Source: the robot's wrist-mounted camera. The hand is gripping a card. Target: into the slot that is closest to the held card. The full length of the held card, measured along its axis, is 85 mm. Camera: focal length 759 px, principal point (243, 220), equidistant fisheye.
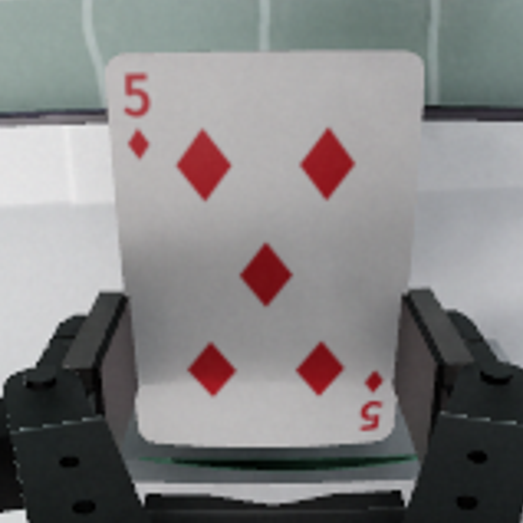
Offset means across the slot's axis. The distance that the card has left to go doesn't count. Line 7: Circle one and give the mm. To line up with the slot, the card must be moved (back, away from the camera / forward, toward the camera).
Back, away from the camera, 2.2 mm
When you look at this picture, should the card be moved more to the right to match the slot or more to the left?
right
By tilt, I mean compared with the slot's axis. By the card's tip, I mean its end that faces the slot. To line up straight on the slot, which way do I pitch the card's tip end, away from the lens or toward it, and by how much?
Toward the lens, 7.9°
